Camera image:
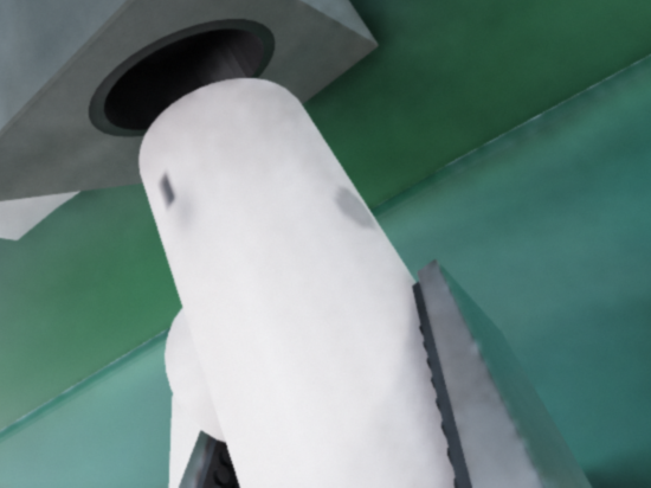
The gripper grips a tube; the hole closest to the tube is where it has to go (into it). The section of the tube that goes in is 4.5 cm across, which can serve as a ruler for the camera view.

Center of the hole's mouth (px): (189, 83)
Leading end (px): (224, 139)
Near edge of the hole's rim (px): (167, 44)
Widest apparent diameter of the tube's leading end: 166 px
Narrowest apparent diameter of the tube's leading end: 108 px
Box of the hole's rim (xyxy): [104, 28, 263, 129]
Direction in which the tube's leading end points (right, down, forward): [-0.46, -0.70, 0.55]
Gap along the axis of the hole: 18.6 mm
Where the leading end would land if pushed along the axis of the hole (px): (192, 82)
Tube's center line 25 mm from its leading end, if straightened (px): (269, 220)
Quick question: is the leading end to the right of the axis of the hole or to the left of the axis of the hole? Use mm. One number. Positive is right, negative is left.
0.8
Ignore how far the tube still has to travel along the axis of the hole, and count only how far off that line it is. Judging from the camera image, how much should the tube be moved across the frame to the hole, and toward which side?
0.8 mm toward the left
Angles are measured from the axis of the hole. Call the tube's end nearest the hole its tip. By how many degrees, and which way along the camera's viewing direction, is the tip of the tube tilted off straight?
23° away from the camera
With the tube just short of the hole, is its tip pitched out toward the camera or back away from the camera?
Back away from the camera
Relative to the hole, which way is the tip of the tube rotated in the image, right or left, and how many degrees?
Right, 3 degrees
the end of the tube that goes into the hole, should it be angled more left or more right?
left
